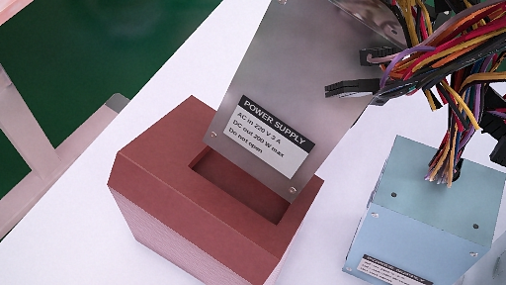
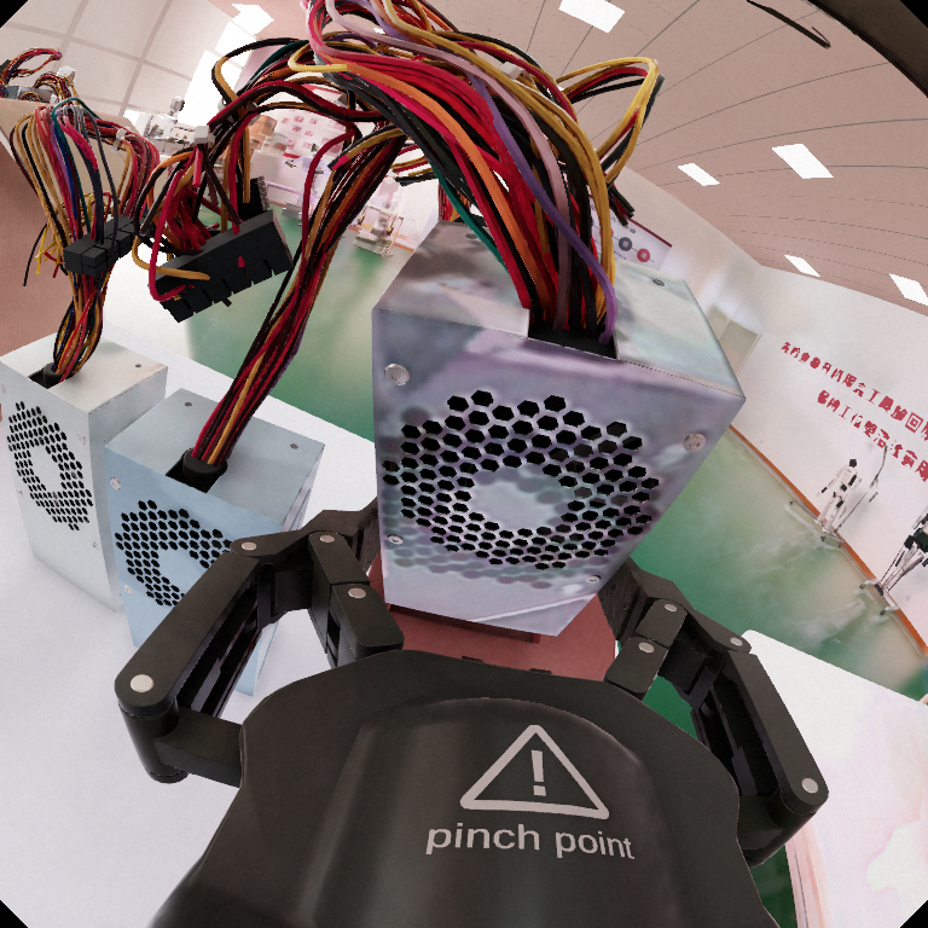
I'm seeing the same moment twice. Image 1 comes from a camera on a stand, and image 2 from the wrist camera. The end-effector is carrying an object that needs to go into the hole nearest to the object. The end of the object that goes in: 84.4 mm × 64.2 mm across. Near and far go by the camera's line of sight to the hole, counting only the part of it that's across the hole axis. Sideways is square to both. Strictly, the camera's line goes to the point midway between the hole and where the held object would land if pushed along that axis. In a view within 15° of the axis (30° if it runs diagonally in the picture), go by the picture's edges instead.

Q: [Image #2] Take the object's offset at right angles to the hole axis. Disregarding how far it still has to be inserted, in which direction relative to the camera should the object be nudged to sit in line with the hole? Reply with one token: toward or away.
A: away

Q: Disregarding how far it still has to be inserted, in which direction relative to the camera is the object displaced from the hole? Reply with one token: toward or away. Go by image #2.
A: toward

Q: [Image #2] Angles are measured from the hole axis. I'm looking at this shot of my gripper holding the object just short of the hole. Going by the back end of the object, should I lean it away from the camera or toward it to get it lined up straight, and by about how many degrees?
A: Toward the camera, 4°

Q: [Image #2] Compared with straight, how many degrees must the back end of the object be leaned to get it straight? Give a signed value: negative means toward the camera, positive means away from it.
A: -4°

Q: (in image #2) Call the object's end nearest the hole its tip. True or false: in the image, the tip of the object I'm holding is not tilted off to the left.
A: True

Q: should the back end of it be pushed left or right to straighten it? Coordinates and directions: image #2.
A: right

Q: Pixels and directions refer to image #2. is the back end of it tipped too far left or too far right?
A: left
